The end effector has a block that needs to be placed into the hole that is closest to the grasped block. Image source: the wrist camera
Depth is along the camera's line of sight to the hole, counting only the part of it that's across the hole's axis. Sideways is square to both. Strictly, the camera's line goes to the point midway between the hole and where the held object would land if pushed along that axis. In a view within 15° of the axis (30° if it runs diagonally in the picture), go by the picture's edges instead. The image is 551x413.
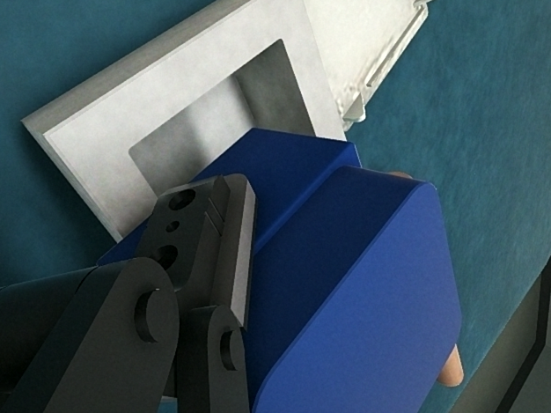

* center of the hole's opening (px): (251, 170)
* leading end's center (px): (226, 257)
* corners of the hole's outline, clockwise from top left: (126, 150), (281, 36), (332, 183), (223, 297)
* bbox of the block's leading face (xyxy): [94, 125, 311, 382]
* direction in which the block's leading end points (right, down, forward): [-0.57, -0.16, 0.81]
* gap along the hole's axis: 1.6 mm
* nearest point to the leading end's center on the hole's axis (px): (254, 171)
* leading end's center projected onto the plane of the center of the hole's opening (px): (223, 255)
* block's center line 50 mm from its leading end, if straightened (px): (356, 342)
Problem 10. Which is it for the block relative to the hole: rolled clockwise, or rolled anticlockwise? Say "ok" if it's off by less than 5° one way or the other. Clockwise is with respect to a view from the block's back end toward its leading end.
ok
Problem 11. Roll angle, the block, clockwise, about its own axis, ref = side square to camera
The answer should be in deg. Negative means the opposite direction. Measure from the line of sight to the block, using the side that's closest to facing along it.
19
